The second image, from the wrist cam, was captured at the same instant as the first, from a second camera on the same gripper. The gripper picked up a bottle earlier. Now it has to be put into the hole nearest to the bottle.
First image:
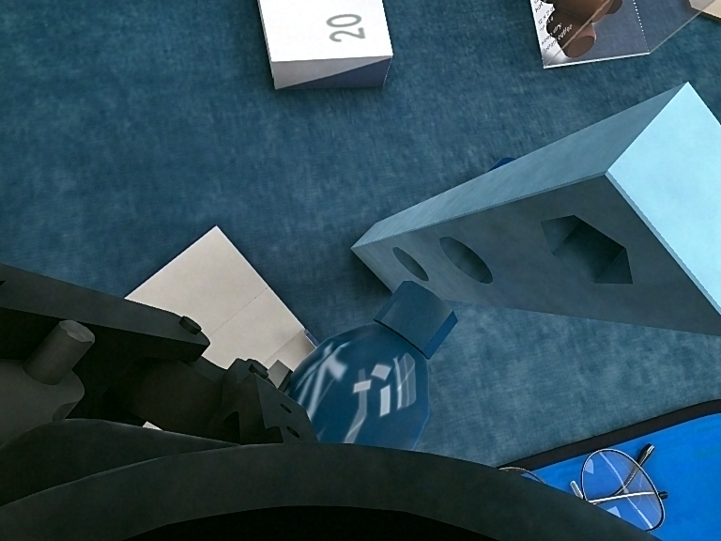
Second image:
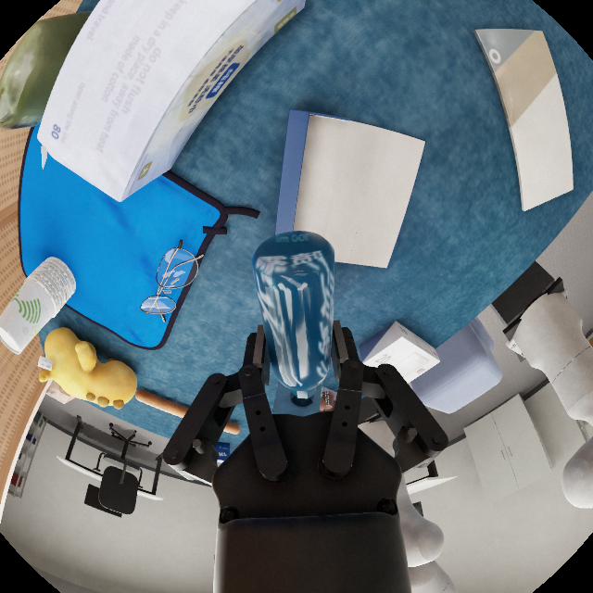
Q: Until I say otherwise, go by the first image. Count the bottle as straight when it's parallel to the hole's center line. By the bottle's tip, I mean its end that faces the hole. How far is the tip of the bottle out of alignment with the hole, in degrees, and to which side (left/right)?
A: 6.3 degrees, left
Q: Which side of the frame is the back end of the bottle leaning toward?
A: Right
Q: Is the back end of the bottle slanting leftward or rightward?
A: It slants rightward.
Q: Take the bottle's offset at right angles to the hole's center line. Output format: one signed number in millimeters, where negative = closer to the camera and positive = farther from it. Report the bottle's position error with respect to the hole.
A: -3
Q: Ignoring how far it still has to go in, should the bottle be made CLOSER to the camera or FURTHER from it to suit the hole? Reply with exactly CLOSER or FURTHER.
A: FURTHER
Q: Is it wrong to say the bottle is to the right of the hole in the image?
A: No
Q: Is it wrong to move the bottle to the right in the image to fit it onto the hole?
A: Yes
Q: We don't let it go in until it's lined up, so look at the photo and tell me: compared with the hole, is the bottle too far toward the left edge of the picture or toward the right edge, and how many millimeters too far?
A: Toward the right edge, 1 mm
